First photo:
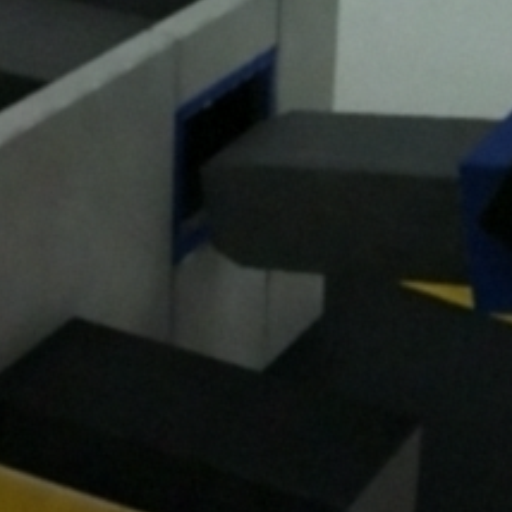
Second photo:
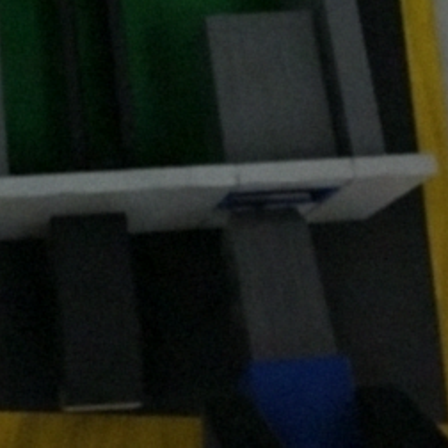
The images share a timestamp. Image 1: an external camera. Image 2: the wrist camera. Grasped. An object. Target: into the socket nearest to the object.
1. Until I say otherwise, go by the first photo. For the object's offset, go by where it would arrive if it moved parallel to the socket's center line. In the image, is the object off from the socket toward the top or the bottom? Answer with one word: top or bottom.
bottom
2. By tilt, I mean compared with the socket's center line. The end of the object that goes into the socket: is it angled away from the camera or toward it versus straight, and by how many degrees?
Away from the camera, 5°
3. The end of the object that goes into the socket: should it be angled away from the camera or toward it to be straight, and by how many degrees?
Toward the camera, 5°
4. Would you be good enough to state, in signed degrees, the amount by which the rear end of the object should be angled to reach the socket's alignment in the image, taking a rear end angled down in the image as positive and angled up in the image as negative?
+9°
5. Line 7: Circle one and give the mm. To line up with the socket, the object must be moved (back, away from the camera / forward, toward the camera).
Back, away from the camera, 2.1 mm
